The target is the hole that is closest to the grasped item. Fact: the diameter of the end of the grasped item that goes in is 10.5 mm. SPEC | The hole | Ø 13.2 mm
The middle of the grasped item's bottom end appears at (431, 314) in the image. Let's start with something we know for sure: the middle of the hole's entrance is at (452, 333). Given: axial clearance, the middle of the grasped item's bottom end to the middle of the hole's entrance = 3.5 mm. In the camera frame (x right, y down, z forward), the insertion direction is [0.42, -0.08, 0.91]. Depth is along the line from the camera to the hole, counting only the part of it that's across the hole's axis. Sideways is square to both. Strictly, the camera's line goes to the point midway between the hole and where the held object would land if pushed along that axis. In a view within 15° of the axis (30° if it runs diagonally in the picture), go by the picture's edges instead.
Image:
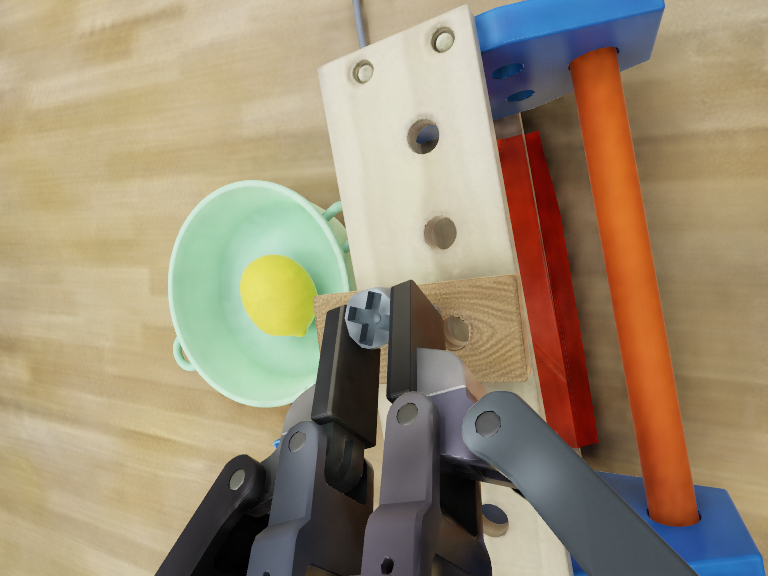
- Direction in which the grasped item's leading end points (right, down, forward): [0.43, 0.03, 0.90]
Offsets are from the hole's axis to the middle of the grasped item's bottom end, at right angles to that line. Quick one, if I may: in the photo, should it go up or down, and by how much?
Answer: Down, 9.9 mm
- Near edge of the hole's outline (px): (467, 326)
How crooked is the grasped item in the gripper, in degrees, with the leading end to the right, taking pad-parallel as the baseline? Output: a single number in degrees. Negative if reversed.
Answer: 0
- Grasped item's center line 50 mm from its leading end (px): (373, 318)
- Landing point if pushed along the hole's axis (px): (434, 313)
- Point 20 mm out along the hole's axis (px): (436, 342)
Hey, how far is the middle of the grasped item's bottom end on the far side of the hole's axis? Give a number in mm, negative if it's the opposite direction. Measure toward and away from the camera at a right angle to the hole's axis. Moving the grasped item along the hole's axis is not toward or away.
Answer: 3.0
